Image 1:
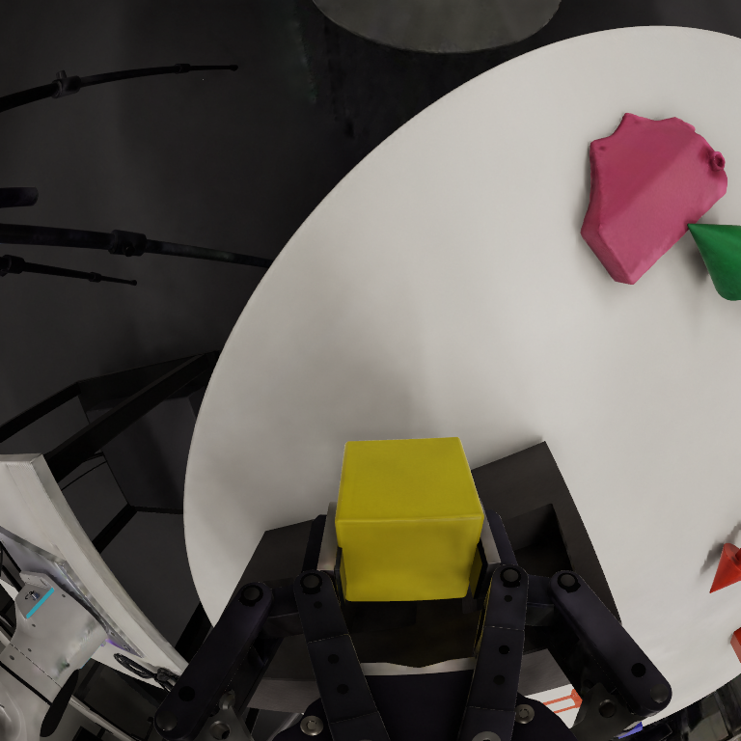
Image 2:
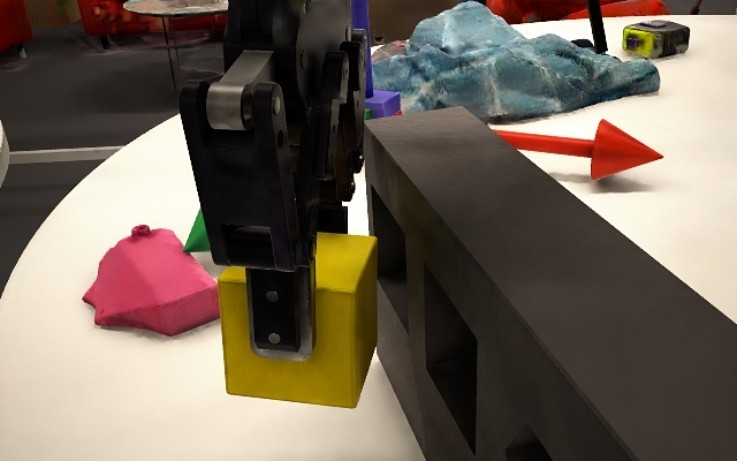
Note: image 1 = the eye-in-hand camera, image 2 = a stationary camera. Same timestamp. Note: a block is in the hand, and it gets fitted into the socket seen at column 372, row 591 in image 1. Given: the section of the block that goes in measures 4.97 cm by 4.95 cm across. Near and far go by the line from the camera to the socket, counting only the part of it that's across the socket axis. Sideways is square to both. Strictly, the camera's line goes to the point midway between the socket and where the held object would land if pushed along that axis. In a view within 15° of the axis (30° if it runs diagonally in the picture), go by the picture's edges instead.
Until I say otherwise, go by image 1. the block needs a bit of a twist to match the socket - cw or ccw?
cw

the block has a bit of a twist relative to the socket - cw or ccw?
ccw

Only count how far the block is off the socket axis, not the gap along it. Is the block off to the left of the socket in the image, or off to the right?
It's off to the right.

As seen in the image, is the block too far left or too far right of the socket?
Too far right

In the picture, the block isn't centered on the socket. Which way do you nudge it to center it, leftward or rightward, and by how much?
Leftward, 22 mm

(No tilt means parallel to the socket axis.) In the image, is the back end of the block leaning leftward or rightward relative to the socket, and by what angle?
Rightward, 20°

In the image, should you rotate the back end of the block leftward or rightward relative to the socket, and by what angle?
Leftward, 20°

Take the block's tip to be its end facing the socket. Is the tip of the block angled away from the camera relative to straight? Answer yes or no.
yes

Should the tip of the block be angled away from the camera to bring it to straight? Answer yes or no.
no

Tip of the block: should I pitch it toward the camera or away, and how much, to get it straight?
Toward, 17°

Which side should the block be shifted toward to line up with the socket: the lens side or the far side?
the far side

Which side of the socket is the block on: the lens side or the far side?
the lens side
